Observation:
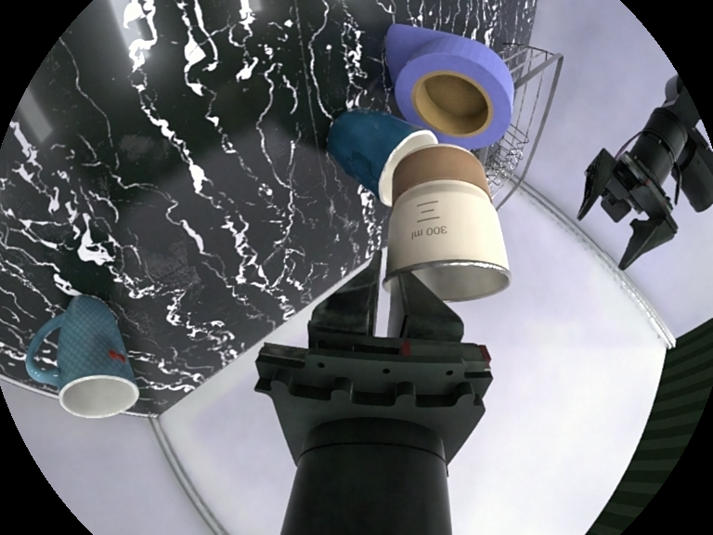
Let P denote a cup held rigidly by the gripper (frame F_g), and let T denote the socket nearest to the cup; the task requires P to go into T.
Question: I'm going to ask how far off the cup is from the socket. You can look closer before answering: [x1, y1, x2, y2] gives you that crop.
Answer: [320, 40, 620, 340]
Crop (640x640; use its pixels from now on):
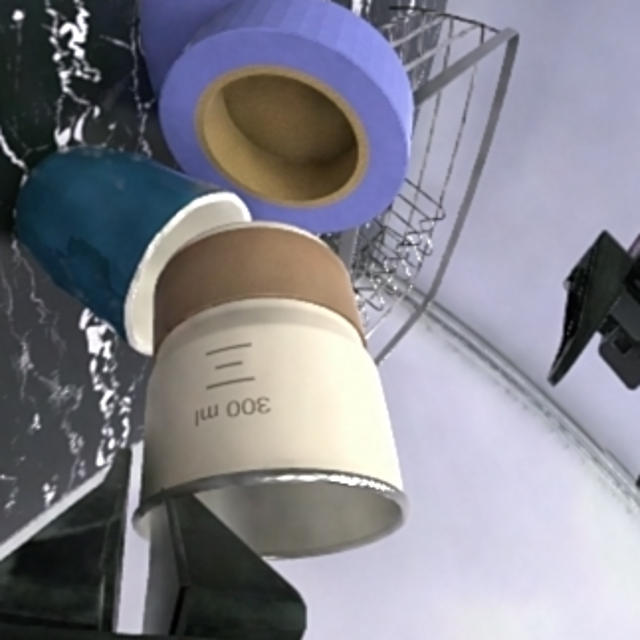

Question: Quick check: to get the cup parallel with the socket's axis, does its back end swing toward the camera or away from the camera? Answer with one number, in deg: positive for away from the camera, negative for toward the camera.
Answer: 7

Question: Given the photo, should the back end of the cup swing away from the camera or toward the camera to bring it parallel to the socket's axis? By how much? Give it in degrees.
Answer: away, 7°

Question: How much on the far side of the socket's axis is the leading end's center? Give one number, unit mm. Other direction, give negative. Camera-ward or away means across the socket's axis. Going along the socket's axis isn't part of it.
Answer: -3.9

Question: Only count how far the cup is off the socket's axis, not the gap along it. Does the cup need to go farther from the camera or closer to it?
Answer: Farther from the camera, by 3.9 mm.

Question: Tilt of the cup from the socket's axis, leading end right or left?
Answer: left

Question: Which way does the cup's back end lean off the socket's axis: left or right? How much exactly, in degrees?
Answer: right, 21°
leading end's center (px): (251,285)
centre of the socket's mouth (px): (279,141)
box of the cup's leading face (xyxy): [159, 218, 341, 338]
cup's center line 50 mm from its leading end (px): (265,413)
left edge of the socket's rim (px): (204,114)
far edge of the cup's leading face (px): (231,338)
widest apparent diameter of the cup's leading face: 183 px
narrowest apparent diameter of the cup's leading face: 120 px
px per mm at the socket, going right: 2.3
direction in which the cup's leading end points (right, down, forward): [0.07, -0.94, 0.34]
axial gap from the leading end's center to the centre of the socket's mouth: 89.0 mm
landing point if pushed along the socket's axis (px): (302,143)
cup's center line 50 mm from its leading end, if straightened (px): (203,406)
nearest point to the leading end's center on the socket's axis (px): (223,281)
